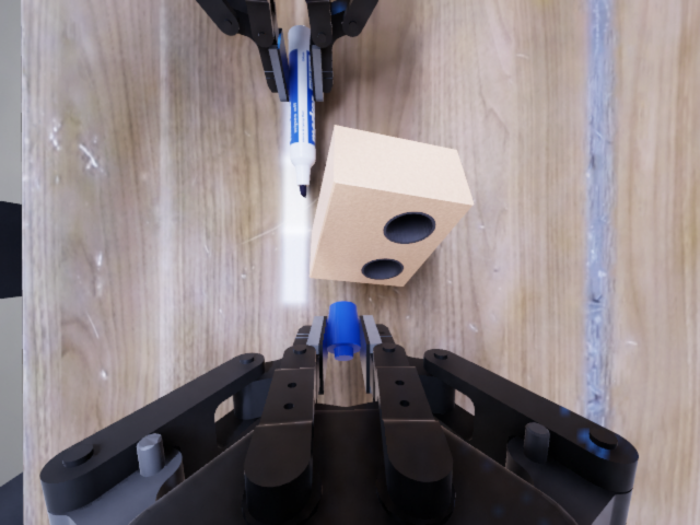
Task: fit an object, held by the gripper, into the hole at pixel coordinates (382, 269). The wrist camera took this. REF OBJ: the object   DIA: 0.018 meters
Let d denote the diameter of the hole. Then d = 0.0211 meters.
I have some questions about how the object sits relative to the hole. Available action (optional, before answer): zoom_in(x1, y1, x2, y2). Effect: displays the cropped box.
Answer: zoom_in(270, 200, 450, 380)
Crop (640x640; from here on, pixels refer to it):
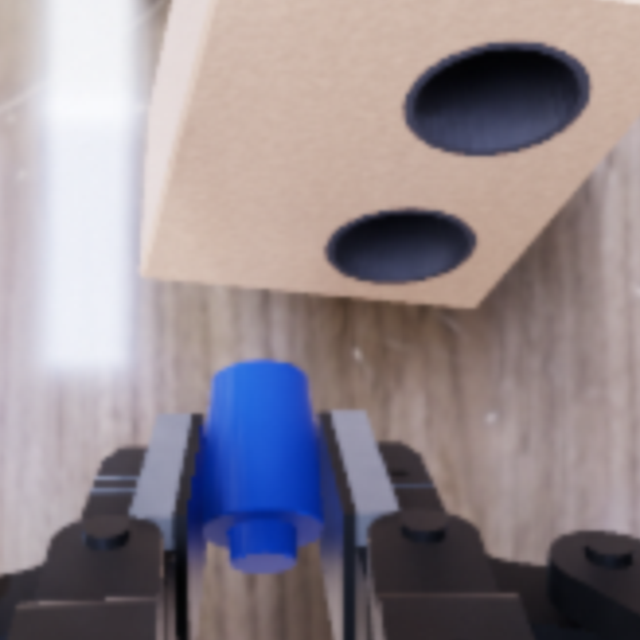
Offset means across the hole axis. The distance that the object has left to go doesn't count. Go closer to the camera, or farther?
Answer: Closer.
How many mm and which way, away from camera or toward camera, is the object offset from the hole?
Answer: 7 mm away from the camera.
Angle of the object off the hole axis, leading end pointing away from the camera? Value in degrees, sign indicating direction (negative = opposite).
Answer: 4
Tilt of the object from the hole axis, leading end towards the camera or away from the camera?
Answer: Away
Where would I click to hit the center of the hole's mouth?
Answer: [400, 248]
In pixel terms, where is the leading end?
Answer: [260, 381]
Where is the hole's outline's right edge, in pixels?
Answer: [467, 245]
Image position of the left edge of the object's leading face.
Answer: [210, 384]
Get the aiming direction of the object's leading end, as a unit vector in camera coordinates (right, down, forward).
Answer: [-0.03, -0.82, 0.58]
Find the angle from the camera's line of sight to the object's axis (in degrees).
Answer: 63
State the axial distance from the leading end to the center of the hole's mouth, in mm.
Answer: 19
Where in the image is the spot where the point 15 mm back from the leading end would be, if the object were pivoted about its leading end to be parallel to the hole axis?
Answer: [261, 476]
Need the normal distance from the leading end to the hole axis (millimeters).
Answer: 24
